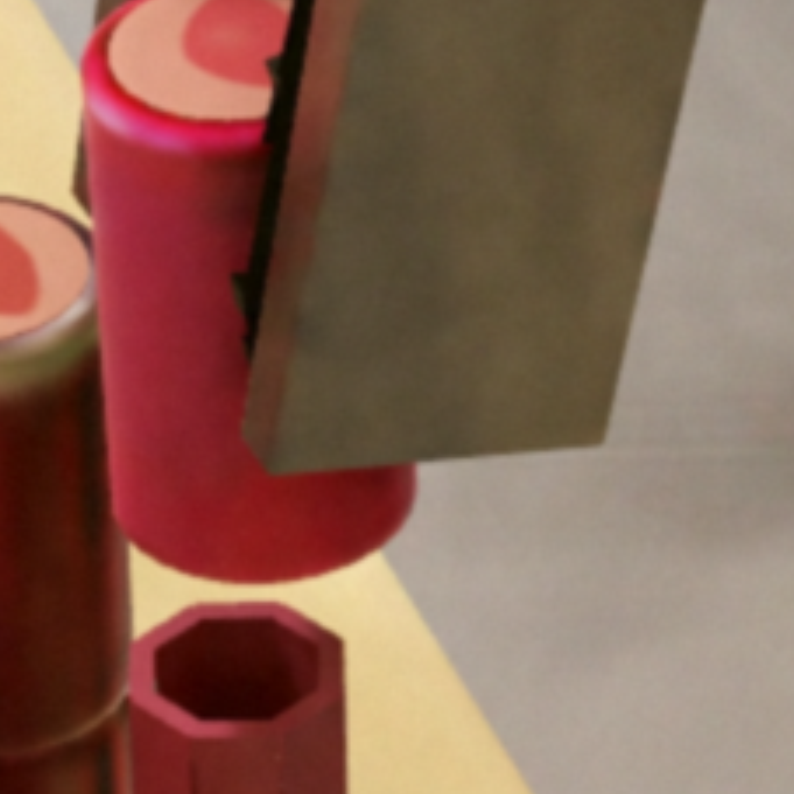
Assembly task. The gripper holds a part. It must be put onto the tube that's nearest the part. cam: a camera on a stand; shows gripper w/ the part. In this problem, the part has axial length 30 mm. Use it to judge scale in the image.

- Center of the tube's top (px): (235, 667)
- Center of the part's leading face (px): (264, 498)
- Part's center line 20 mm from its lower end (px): (246, 202)
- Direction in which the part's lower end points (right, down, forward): [0.08, 0.80, 0.60]
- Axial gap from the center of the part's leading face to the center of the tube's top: 12 mm
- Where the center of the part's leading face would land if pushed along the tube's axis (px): (271, 660)

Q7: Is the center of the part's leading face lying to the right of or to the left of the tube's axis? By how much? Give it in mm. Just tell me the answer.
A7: Right, 2 mm

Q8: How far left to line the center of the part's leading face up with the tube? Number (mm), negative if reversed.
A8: +2

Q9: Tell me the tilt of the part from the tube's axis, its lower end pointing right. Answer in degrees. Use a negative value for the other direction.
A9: +1.1

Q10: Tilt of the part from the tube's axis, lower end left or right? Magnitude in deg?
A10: Right, 1.1 degrees

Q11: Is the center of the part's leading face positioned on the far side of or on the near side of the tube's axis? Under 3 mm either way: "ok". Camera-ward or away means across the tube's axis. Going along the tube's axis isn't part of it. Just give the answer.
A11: ok

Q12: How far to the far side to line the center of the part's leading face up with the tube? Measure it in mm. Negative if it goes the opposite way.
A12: -1
